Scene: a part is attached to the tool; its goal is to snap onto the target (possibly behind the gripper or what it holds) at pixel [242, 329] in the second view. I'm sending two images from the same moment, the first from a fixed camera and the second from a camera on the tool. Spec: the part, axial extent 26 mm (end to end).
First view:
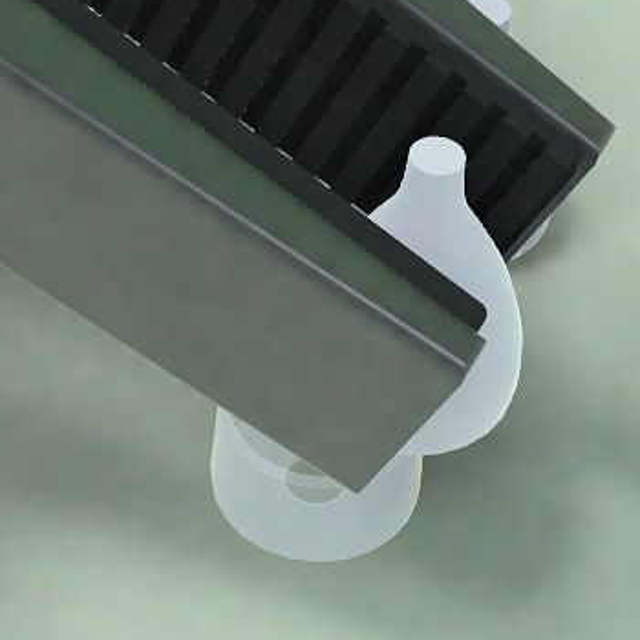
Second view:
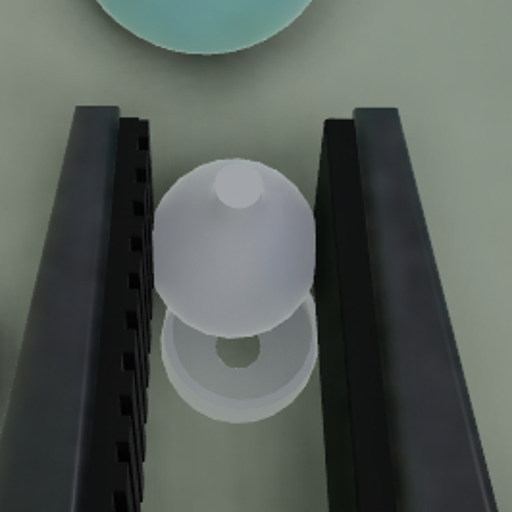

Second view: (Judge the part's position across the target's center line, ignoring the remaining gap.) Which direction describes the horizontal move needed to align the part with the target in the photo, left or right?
Right

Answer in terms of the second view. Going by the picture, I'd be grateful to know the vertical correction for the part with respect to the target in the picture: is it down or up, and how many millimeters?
Down, 7.3 mm

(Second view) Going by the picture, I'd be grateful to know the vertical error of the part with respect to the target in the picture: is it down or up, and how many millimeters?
Up, 7.3 mm
